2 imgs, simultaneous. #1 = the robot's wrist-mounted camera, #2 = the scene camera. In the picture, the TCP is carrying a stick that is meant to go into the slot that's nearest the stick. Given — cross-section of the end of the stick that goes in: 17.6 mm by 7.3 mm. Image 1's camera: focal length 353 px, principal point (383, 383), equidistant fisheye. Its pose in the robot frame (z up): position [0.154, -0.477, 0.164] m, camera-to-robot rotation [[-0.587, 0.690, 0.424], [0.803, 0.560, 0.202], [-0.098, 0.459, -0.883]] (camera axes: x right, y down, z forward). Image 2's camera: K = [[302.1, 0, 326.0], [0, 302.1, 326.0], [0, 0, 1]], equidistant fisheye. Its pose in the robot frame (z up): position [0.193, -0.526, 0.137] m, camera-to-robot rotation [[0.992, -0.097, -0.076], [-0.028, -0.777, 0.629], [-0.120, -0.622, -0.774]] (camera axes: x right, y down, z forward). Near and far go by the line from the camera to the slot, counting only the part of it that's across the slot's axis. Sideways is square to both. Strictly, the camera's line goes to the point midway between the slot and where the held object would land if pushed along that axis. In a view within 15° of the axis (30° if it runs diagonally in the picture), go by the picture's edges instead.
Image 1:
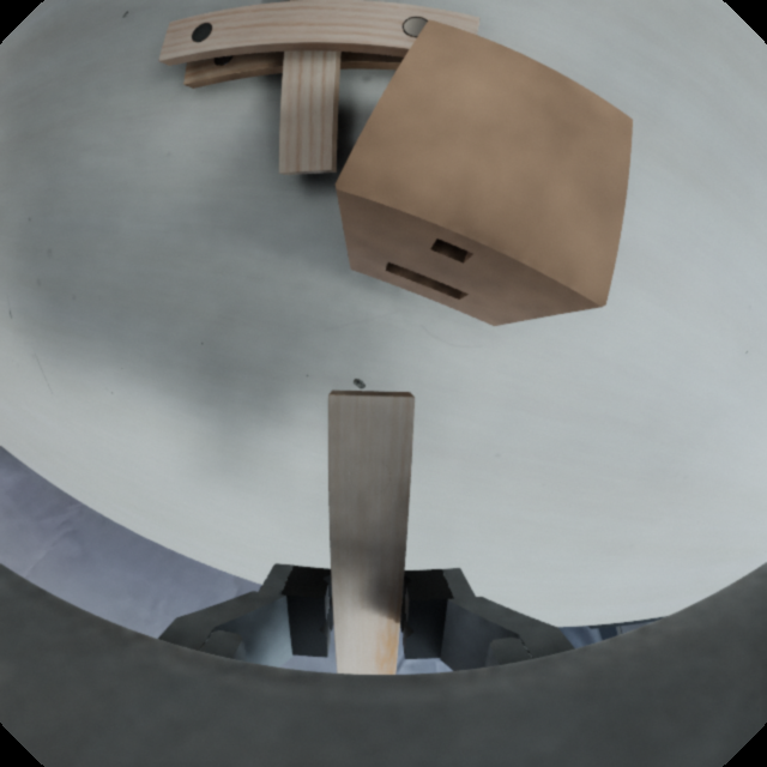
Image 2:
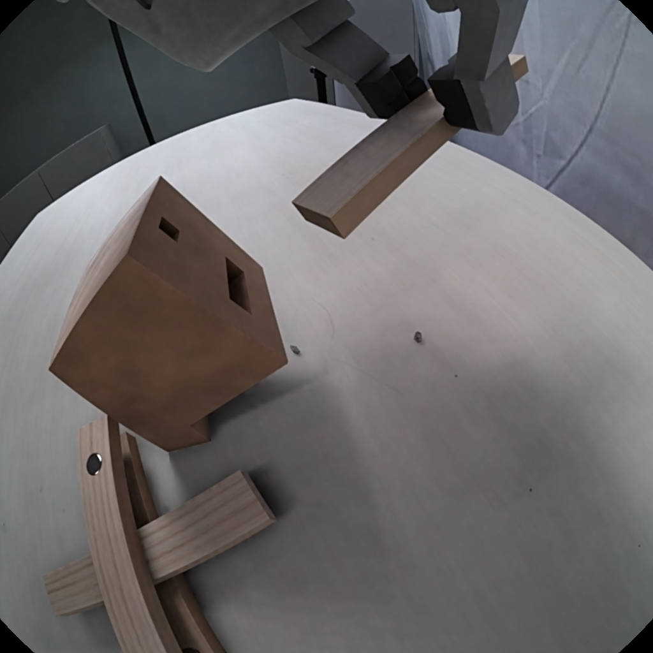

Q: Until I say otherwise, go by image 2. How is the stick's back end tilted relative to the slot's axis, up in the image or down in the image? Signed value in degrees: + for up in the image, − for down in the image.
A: 9

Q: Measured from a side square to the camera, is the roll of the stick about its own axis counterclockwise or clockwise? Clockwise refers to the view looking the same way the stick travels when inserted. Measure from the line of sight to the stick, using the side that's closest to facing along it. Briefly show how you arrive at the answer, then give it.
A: Across its leading end, its midline runs from (308, 208) to (323, 229)
Square to the camera, that would run from (305, 208) to (326, 230)
So it's rolled about 33° counterclockwise
Answer: Counterclockwise

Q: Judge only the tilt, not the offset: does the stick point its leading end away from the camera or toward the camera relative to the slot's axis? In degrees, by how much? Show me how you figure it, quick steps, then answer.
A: If it were straight, the stick would be seen about 87° from end-on
It's seen about 104° from end-on
Its back end leans 104 - 87 = 17° away from the camera, so its leading end points toward the camera
Answer: Toward, 17°

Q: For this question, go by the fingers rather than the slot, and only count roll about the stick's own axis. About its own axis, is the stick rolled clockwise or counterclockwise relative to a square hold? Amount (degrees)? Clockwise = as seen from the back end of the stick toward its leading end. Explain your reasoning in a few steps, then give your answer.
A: Across its leading end, its midline runs from (308, 208) to (323, 229)
Square in the fingers, that would run from (308, 209) to (323, 229)
So it's rolled about 1° clockwise
Answer: Clockwise, 1°

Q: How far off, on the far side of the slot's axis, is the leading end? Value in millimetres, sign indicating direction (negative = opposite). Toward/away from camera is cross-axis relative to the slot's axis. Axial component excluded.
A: -3.8

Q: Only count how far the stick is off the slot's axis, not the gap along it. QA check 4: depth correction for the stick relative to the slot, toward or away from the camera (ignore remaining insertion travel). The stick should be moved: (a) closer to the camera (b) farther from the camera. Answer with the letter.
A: b
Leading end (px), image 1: (371, 393)
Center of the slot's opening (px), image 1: (425, 281)
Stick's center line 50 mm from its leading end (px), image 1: (366, 586)
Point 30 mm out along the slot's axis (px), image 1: (377, 408)
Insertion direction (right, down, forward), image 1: [0.35, -0.93, -0.07]
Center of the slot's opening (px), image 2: (237, 283)
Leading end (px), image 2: (315, 219)
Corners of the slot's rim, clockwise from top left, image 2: (225, 256), (244, 272), (252, 315), (229, 298)
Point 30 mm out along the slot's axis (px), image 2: (329, 215)
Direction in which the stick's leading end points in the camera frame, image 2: [-0.69, 0.73, -0.01]
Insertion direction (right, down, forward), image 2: [-0.82, 0.54, 0.22]
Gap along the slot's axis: 27.0 mm
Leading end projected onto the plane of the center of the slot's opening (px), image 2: (230, 284)
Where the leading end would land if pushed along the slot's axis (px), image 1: (416, 274)
